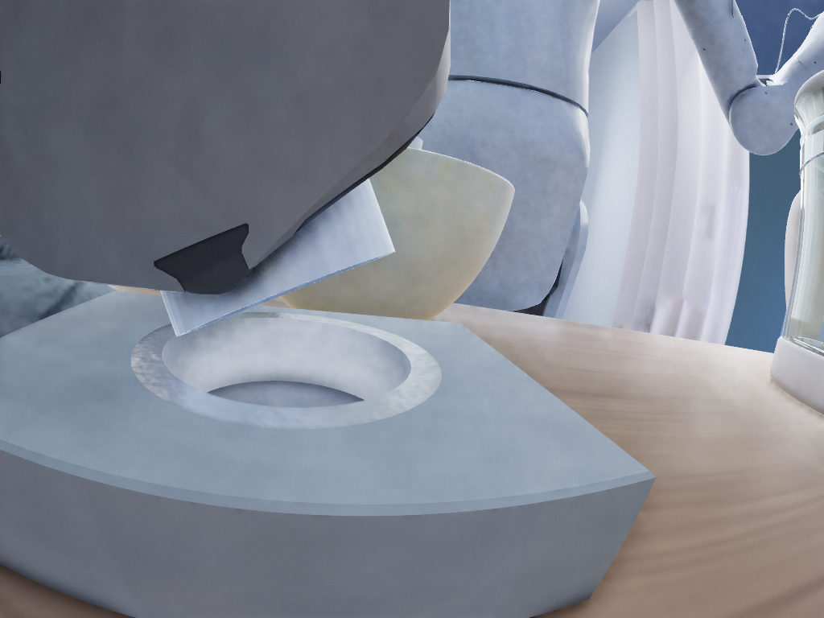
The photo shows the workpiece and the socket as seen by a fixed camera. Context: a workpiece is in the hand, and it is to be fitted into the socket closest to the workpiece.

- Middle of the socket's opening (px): (287, 349)
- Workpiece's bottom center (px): (285, 292)
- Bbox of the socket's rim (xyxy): [162, 317, 411, 407]
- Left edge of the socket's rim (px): (167, 340)
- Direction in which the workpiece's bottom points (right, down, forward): [0.33, 0.93, 0.14]
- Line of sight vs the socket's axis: 71 degrees
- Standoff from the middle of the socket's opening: 9.3 mm
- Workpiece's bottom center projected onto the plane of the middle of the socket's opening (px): (282, 349)
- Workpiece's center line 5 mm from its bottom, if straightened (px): (288, 261)
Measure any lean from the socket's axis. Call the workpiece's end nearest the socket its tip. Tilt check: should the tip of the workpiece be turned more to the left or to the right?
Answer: left
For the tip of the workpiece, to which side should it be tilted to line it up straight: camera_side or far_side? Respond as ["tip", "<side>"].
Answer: ["tip", "far_side"]
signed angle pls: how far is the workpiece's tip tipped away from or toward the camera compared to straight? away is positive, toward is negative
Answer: -11°
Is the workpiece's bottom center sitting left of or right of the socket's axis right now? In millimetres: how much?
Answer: Left, 0.8 mm
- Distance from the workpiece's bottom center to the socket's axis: 0.8 mm
